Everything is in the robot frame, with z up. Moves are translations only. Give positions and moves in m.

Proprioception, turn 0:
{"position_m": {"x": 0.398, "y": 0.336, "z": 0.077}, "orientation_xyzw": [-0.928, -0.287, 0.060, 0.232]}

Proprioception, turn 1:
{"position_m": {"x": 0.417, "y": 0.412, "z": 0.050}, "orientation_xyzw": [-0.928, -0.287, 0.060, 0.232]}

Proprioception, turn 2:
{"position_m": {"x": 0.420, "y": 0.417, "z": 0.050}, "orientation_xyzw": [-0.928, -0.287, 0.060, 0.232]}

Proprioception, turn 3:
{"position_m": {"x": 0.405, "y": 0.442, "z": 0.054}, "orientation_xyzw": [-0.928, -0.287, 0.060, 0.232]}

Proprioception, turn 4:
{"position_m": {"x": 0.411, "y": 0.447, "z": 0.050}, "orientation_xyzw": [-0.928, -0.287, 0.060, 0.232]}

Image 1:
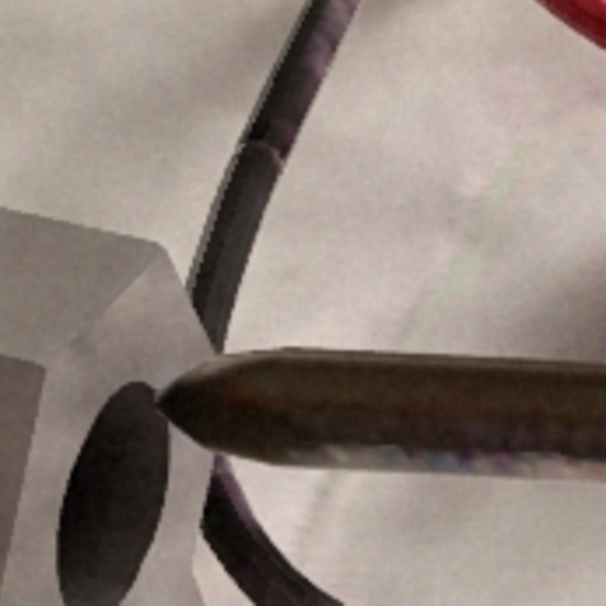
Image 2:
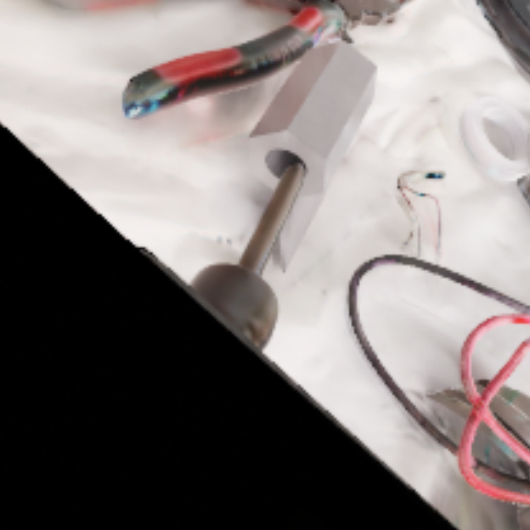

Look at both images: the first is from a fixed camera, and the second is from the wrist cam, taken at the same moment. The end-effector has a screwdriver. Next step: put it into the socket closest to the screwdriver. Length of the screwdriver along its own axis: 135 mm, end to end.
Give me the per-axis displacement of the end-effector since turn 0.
{"x": 0.013, "y": 0.111, "z": -0.027}
